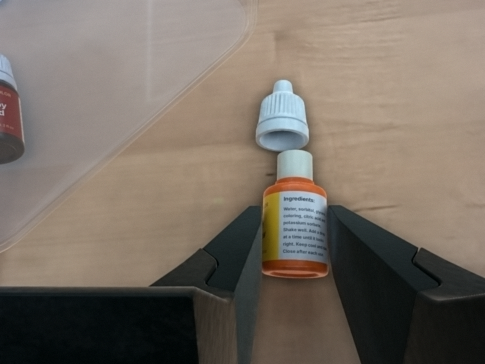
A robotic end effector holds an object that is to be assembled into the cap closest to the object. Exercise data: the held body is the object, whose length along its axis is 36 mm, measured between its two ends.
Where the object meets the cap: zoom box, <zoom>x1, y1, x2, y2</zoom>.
<zoom>210, 90, 410, 290</zoom>
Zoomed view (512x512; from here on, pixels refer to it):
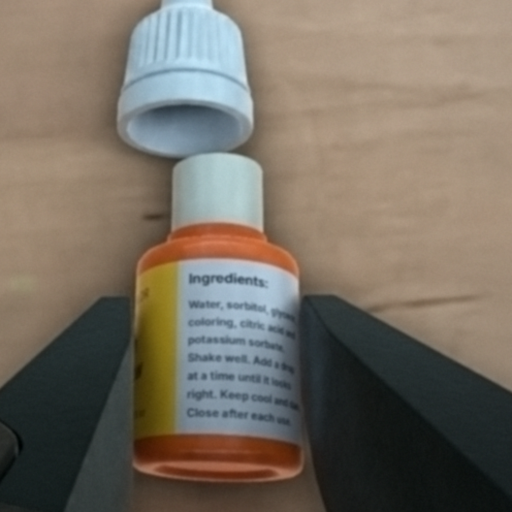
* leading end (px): [217, 172]
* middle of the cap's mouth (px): [184, 130]
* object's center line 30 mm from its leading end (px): [216, 417]
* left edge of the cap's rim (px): [127, 130]
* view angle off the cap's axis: 64°
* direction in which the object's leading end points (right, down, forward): [0.05, -0.94, 0.35]
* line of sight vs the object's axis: 66°
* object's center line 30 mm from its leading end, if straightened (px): [216, 418]
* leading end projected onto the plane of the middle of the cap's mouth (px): [217, 124]
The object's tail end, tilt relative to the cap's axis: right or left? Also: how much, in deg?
0°
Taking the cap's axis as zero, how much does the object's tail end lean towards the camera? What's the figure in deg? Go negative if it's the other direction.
1
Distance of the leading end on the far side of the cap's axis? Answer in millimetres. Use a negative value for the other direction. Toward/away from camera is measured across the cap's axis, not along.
-2
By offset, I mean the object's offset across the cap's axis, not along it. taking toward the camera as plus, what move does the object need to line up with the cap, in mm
-2 mm
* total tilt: 1°
